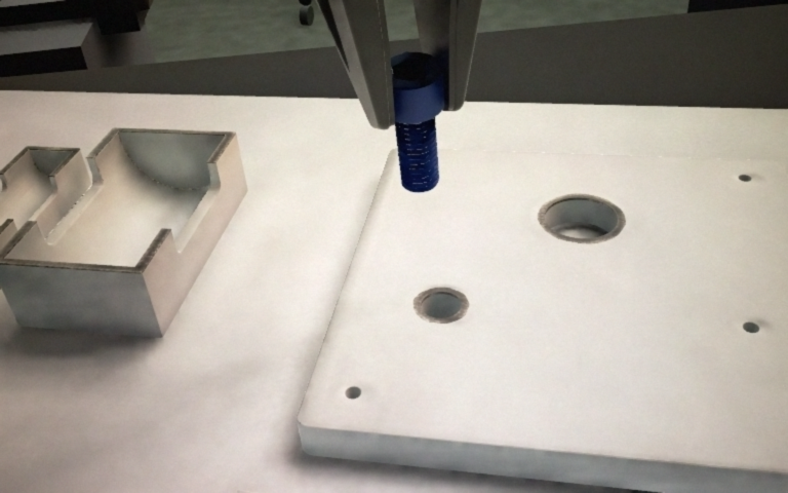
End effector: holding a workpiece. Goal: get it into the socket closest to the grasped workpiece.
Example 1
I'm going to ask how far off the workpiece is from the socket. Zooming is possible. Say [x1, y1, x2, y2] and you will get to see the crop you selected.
[280, 50, 630, 400]
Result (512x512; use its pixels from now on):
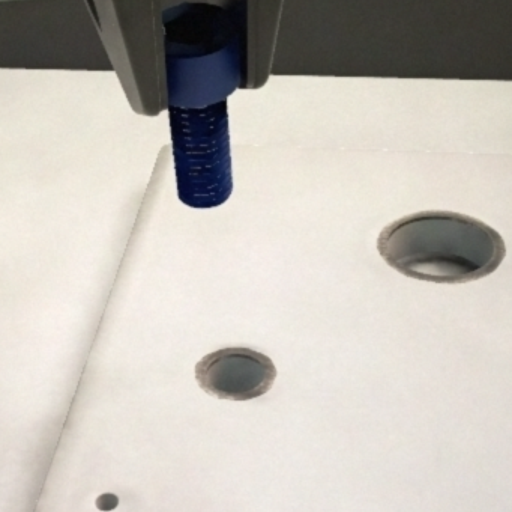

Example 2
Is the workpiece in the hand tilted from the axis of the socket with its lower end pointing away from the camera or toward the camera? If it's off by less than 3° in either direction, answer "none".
Away
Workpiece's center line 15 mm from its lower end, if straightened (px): (199, 99)
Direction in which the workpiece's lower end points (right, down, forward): [0.09, 0.69, 0.72]
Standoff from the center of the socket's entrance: 31.7 mm
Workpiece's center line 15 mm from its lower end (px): (197, 109)
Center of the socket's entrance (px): (235, 373)
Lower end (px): (205, 192)
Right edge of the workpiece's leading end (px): (233, 190)

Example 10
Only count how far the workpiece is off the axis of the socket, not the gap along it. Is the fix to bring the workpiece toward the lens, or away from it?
Toward the lens, 3.5 mm.

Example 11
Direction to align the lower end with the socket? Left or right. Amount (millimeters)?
3.0 mm right

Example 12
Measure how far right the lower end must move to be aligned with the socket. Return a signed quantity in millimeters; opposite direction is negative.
3.0
